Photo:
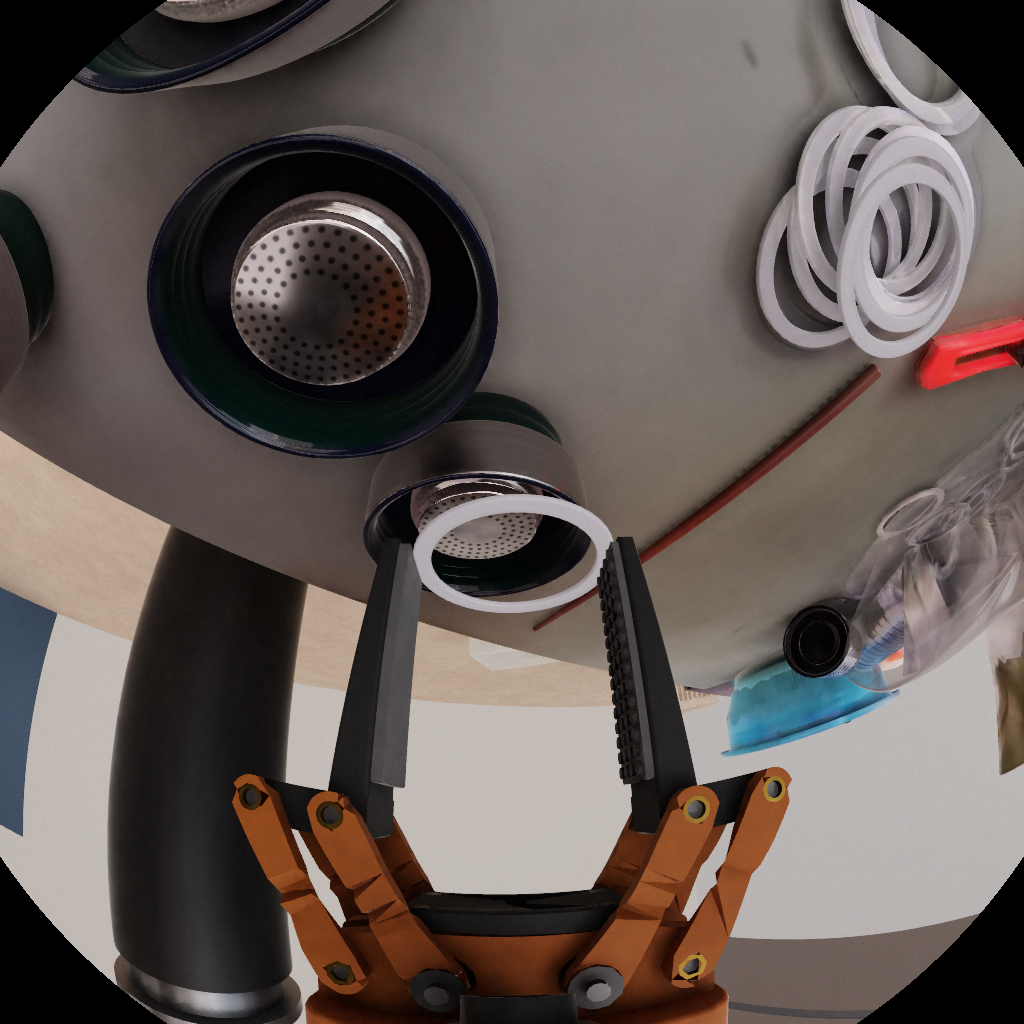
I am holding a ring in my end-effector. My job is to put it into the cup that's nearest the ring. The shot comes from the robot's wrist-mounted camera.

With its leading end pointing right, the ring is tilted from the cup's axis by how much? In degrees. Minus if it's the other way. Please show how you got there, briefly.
Leading end at (514,561)
10 mm back along its center line: (515,591)
If it were straight, that would be at (516,592)
The difference has a component of 0.9 px left
At about 3.57 px/mm, that's 0.9 / 3.57 = 0.3 mm
Its tail end leans asin(0.3 / 10) = 2° that way, so its leading end points right
So: 2
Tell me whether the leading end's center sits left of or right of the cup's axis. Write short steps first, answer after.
Leading end at (514,561), cup at (477,550)
Gap along the axis ≈ 4.2 mm
Pushed straight in, it lands at (513,549)
Its miss has a component of 35.5 px right
Scale that way ≈ 3.37 px/mm
Offset = 35.5 / 3.37 = 10.5 mm
So: right
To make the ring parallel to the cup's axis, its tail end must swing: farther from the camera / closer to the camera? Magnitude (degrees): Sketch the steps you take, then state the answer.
Leading end at (514,561)
10 mm back along its center line: (515,591)
If it were straight, that would be at (516,592)
The difference has a component of 1.3 px closer to the camera
At about 1.51 px/mm, that's 1.3 / 1.51 = 0.9 mm
Its tail end leans asin(0.9 / 10) = 5° that way, so its leading end points farther from the camera
So: 5° farther
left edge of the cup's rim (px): (371,553)
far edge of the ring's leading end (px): (513,608)
